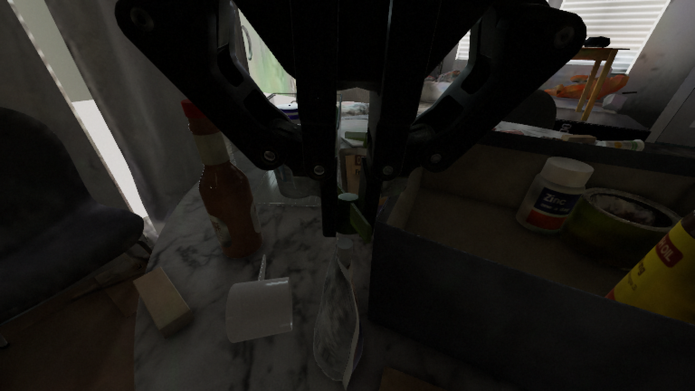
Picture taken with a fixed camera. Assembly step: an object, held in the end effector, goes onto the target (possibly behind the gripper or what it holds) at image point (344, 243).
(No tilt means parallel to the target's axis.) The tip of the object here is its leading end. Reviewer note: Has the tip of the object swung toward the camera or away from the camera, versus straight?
The tip has swung 10° toward the camera.
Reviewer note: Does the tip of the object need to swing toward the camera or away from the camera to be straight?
The tip needs to swing 10° away from the camera.
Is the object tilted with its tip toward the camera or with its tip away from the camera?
It's tilted 10° with its tip toward the camera.
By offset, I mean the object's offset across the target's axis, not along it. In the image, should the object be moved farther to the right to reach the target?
No
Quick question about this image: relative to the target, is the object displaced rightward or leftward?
It's displaced rightward.
